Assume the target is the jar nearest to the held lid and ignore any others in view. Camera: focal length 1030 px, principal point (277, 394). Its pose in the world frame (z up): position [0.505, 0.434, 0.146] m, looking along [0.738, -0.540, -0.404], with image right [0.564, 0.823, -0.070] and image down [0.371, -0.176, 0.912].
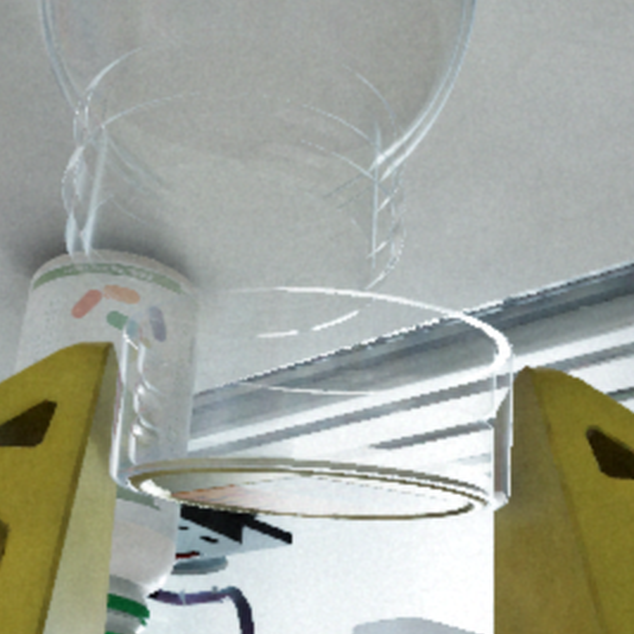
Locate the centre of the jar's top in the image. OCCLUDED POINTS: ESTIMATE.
(229, 263)
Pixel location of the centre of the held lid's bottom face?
(316, 349)
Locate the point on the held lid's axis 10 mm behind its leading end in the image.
(310, 446)
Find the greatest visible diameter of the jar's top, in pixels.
329
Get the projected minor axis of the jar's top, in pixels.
171
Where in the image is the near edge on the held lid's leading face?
(332, 287)
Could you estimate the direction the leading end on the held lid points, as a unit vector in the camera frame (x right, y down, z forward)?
[0.07, -0.97, 0.22]
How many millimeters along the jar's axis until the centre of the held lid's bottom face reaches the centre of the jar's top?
7.9 mm
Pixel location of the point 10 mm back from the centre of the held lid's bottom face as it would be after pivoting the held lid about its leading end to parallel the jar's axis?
(310, 441)
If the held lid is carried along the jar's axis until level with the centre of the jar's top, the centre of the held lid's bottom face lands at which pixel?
(320, 281)
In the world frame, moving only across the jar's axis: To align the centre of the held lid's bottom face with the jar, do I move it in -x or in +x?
-x
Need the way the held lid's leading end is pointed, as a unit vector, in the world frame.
[-0.16, 0.11, -0.98]
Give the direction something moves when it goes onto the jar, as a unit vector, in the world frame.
[0.00, 0.00, -1.00]
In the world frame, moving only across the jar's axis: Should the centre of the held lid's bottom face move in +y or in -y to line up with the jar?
-y
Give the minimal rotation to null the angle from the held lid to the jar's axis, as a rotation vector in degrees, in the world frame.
[-6, -9, 0]
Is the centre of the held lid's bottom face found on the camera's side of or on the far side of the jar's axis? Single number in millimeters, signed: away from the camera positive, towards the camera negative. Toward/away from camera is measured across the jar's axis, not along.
2.1
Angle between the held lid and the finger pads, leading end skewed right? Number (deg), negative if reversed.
1
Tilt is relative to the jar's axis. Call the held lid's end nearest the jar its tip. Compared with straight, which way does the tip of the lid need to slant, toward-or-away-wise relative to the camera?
Away from the camera
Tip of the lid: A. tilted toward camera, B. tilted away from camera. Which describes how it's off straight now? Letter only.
A
